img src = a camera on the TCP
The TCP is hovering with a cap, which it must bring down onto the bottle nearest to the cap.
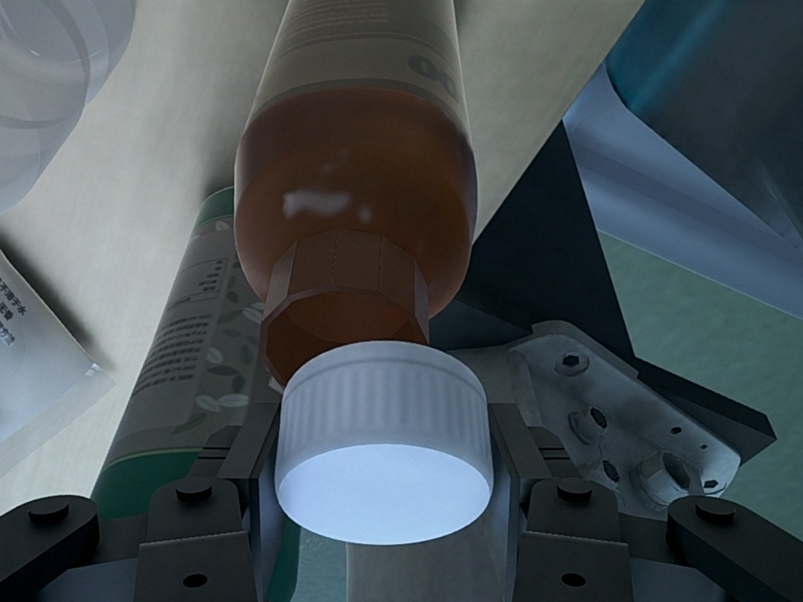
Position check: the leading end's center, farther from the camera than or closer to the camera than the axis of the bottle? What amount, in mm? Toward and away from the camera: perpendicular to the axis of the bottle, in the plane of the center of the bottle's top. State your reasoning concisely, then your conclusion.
Leading end at (384,400), bottle at (343,350)
Gap along the axis ≈ 6.9 mm
Pushed straight on, it lands at (385,374)
Its miss has a component of 21.4 px farther from the camera
Scale that way ≈ 3.57 px/mm
Offset = 21.4 / 3.57 = 6.0 mm
=> 6.0 mm farther

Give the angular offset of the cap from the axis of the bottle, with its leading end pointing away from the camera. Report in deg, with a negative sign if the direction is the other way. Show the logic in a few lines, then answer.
If it were straight, the cap would be seen about 48° from end-on
It's seen about 56° from end-on
Its rear end leans 56 - 48 = 8° farther from the camera, so its leading end points closer to the camera
=> -8
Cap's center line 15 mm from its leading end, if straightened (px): (382,463)
